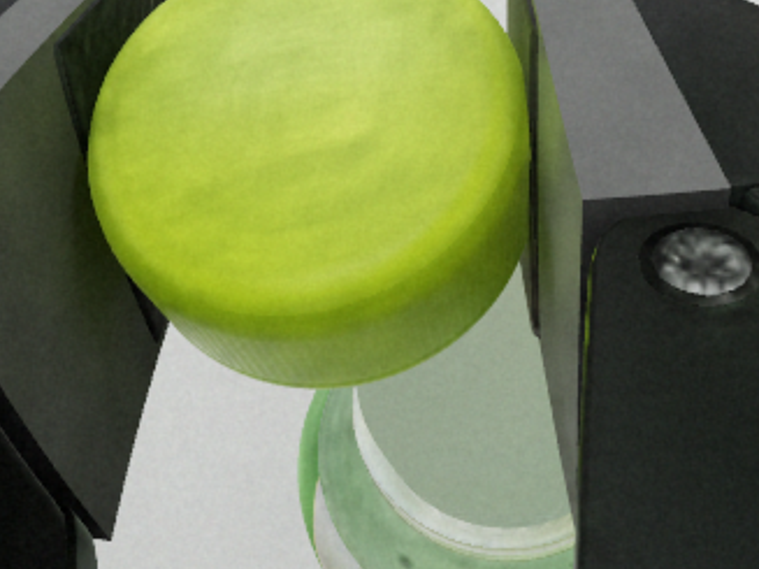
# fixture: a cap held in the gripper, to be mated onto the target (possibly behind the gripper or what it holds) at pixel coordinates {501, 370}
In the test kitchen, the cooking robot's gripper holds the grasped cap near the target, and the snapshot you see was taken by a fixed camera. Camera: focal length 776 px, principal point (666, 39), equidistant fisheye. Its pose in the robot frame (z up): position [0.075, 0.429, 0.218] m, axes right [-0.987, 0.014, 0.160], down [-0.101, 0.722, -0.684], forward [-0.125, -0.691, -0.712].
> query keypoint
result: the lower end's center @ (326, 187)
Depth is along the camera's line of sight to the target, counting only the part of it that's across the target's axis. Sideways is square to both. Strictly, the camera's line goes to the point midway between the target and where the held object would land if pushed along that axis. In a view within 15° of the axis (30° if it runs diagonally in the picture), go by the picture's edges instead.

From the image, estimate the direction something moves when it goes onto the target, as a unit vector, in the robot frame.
[0.00, 0.00, -1.00]
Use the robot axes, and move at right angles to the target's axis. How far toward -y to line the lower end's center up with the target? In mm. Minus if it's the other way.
-6.1
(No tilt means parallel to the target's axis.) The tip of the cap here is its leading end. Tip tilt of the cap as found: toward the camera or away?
As found, the tip is tilted 2° away from the camera.
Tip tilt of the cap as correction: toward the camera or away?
As correction, the tip should be tilted 2° toward the camera.
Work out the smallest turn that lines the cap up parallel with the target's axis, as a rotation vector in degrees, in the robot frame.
[2, 0, 0]
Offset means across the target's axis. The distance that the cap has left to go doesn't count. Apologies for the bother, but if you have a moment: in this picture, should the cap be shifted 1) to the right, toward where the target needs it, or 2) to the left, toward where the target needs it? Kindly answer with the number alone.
1
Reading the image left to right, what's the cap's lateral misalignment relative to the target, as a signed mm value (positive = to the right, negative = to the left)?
-10.1 mm
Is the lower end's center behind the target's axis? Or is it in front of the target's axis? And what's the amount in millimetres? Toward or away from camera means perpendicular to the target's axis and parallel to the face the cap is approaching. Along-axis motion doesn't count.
10.6 mm behind
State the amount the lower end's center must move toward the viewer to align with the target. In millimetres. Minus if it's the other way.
10.6
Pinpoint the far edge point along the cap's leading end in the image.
(307, 33)
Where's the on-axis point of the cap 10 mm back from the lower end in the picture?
(297, 107)
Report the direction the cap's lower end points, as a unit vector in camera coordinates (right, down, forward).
[-0.16, 0.66, 0.74]
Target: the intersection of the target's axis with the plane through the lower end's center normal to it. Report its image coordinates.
(495, 284)
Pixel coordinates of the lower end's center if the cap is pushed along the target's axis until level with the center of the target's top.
(365, 291)
